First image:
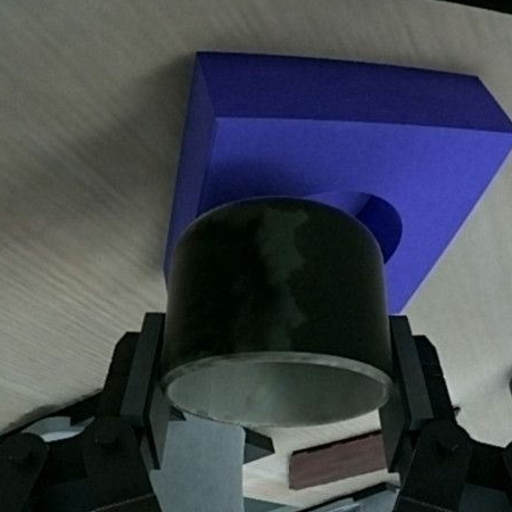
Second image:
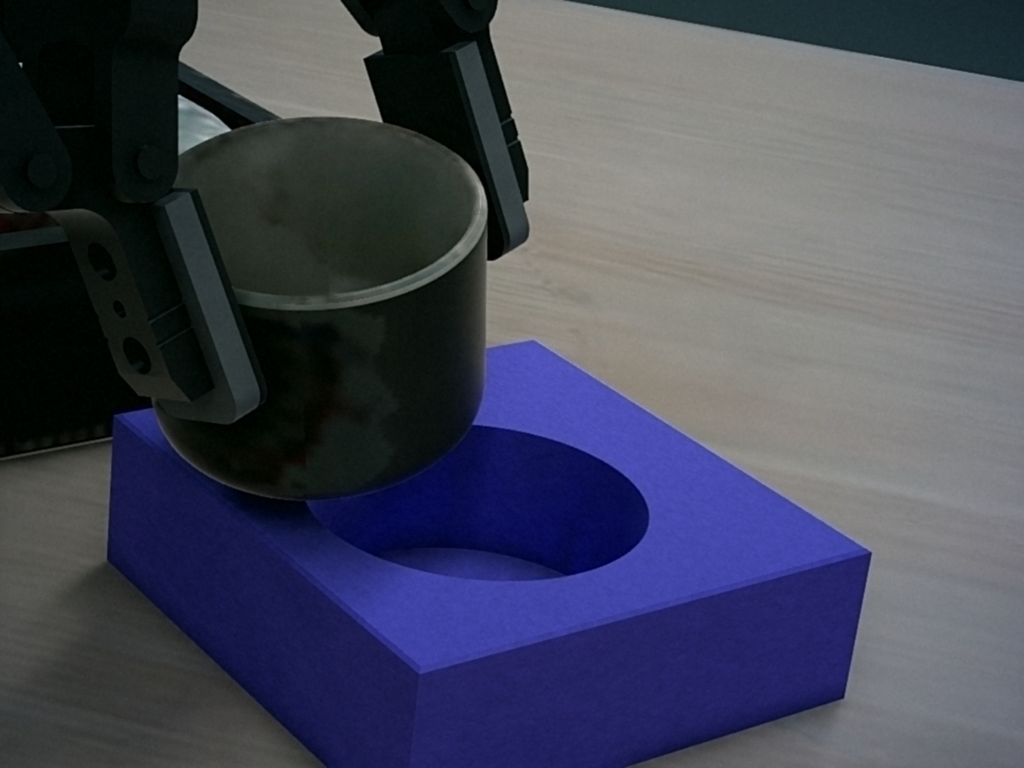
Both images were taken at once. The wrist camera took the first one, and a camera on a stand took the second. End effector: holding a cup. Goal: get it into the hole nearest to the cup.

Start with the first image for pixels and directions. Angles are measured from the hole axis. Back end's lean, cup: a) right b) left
b
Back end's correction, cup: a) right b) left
a
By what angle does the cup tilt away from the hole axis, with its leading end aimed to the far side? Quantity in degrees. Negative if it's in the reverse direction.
-1
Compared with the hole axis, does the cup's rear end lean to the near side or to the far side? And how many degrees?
1 deg to the far side
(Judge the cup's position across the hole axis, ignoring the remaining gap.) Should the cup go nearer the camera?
No
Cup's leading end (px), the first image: (276, 247)
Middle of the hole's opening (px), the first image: (315, 255)
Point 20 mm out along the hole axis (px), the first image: (332, 305)
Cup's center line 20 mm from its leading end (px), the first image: (276, 312)
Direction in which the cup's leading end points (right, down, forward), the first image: [0.04, -0.86, 0.51]
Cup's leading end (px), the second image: (320, 412)
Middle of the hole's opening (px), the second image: (477, 497)
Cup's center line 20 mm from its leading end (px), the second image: (315, 320)
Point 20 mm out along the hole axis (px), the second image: (489, 394)
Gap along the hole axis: 11.7 mm
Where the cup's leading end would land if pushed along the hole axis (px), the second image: (315, 472)
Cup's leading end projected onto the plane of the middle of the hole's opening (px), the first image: (267, 216)
